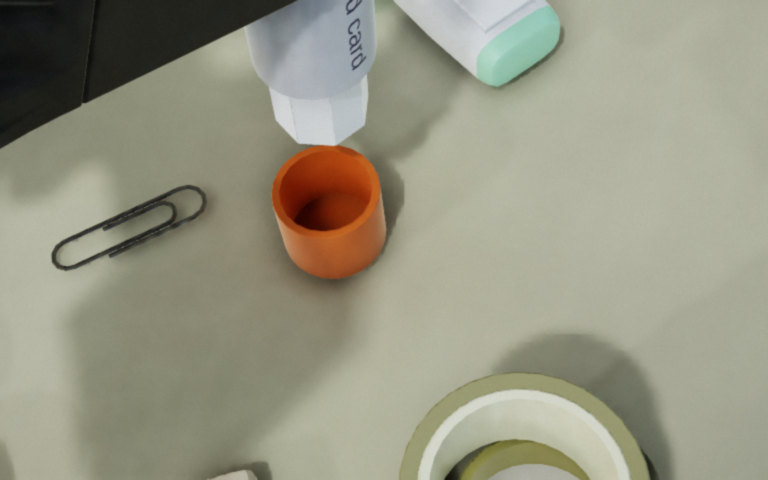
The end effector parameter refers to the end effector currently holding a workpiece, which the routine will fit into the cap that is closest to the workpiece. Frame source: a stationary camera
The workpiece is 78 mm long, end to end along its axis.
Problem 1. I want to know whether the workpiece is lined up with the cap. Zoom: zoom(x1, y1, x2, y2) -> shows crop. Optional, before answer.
zoom(180, 0, 560, 380)
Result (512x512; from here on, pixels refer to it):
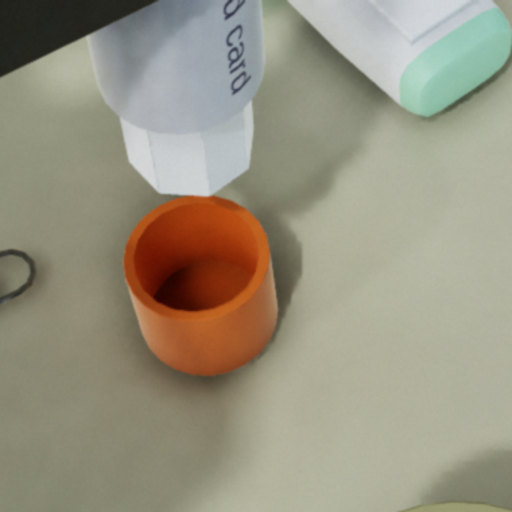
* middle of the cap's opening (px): [196, 256]
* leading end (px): [191, 144]
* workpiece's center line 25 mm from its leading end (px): [173, 20]
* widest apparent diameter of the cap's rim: 126 px
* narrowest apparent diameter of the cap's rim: 107 px
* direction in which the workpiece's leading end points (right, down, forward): [0.03, 0.47, 0.88]
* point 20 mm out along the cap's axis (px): [178, 179]
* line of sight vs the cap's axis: 32°
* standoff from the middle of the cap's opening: 25.4 mm
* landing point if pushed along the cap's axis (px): [212, 245]
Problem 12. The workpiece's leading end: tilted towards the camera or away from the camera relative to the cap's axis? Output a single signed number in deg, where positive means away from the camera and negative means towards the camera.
1
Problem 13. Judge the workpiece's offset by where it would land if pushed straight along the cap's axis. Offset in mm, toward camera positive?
-1.3 mm
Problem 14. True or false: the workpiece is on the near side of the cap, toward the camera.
False
